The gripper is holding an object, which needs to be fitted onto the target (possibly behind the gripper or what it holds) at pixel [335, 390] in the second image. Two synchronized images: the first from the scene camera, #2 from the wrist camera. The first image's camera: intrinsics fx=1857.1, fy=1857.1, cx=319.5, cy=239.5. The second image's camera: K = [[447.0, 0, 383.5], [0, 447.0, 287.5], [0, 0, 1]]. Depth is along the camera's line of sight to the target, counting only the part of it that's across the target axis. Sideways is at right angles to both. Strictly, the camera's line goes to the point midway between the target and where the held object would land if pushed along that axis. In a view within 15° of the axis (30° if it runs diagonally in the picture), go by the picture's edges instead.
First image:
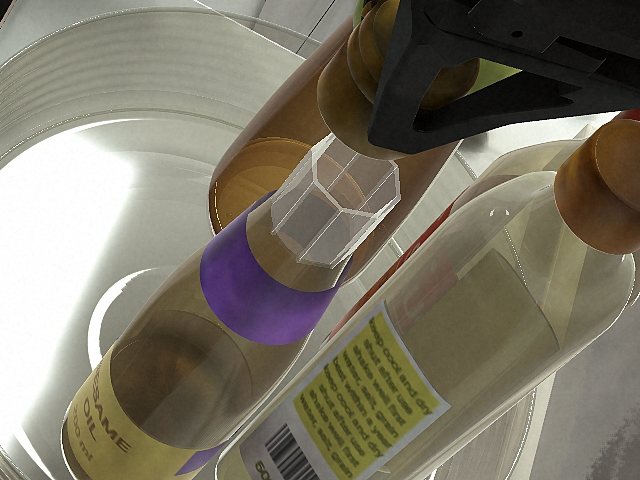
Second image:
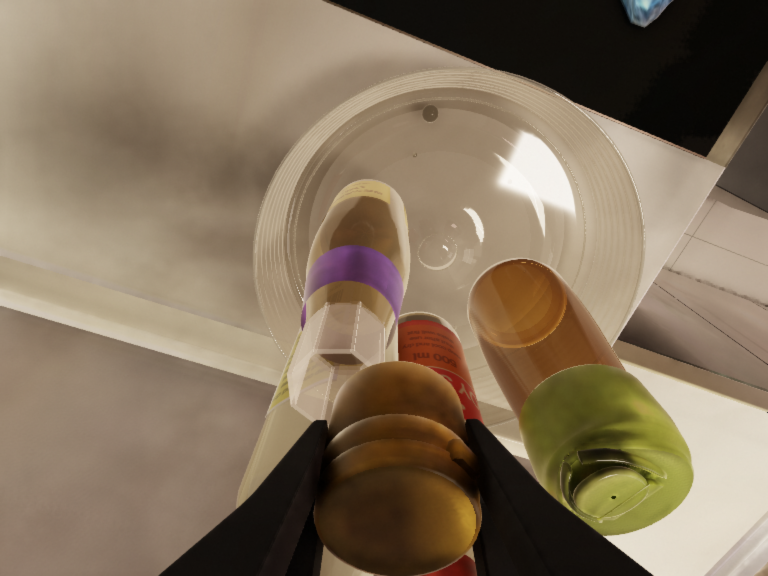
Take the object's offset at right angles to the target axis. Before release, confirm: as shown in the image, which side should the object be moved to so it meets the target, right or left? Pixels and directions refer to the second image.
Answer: Left
